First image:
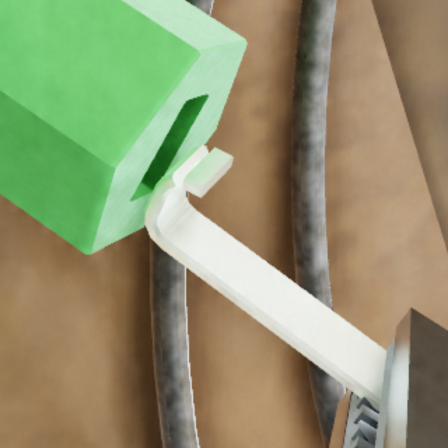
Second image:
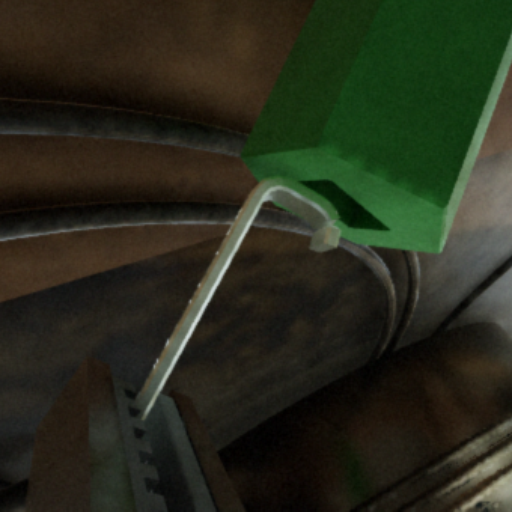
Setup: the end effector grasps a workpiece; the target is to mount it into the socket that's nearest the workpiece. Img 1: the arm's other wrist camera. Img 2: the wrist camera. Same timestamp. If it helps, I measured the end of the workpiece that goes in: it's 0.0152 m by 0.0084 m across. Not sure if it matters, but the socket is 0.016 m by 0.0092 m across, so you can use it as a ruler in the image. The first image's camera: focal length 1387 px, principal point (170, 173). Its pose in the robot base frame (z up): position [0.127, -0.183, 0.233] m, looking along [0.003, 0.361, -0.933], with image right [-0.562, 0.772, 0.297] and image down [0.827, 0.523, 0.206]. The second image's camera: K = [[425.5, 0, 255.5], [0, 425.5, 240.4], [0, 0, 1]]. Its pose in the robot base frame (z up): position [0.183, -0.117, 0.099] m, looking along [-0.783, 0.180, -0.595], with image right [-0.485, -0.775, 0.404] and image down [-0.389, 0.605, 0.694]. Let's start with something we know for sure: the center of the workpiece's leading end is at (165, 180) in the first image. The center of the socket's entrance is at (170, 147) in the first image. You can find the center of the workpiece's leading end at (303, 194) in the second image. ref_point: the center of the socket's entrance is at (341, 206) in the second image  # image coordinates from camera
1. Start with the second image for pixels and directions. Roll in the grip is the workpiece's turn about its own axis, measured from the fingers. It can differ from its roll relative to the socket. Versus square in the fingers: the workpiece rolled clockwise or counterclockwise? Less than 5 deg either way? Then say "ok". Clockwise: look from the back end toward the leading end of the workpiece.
counterclockwise
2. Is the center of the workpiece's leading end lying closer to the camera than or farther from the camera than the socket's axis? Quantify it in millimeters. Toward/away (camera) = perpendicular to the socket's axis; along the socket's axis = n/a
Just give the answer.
1.0 mm closer
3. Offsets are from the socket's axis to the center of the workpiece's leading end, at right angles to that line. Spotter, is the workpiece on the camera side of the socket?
Yes
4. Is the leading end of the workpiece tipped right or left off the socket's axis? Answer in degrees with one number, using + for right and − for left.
3.4
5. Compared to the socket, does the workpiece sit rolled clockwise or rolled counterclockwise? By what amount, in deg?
27.1 deg counterclockwise
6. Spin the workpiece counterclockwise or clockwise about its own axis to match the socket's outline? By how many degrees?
27.1 deg clockwise
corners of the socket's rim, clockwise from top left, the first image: (185, 100), (210, 92), (155, 190), (128, 202)
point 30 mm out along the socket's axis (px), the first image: (359, 274)
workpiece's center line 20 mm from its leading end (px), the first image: (284, 268)
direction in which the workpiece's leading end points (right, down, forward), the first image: [-0.79, -0.58, 0.18]
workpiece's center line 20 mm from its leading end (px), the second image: (244, 307)
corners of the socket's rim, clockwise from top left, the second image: (289, 181), (330, 179), (392, 231), (349, 227)
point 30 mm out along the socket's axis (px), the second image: (264, 385)
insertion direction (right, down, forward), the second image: [0.41, -0.89, 0.19]
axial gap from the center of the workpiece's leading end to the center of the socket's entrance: 0.9 mm
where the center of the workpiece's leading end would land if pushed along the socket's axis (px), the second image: (305, 189)
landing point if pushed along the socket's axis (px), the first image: (160, 177)
